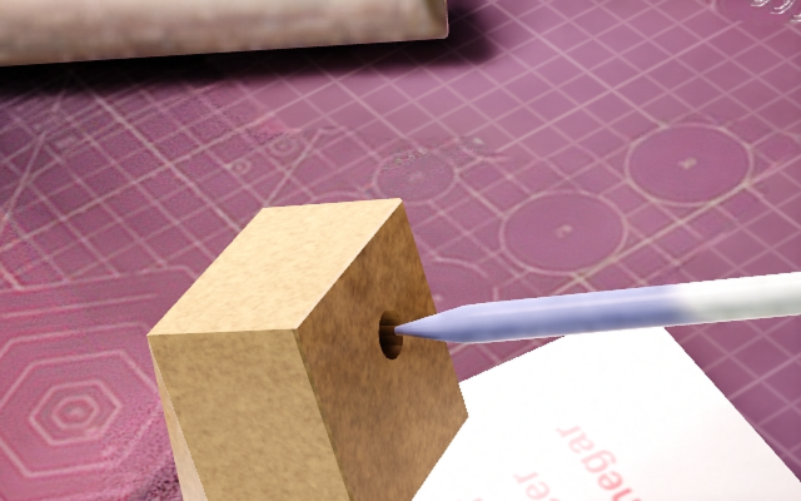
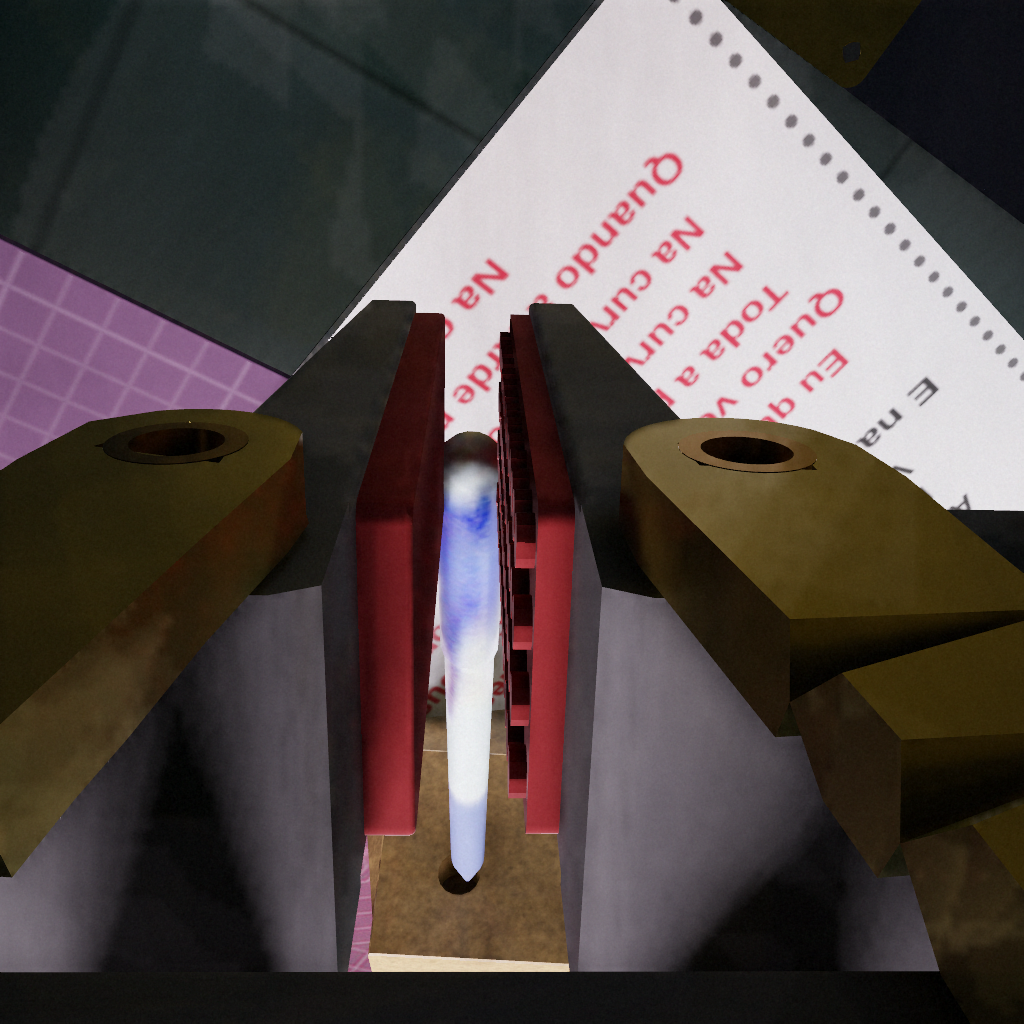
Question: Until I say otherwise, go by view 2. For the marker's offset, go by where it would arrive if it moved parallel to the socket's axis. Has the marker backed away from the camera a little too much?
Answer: No
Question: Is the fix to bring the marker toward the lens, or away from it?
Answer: Away from the lens, 1.9 mm.
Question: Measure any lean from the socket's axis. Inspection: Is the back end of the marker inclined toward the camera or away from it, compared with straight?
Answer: The back end is inclined 3.0° toward the camera.
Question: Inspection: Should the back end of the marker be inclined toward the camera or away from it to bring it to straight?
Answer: The back end should be inclined 3.0° away from the camera.
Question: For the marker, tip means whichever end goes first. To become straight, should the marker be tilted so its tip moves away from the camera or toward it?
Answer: It should be tilted so its tip moves toward the camera.
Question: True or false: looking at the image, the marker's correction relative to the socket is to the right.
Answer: False
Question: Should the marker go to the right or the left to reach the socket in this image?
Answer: The left
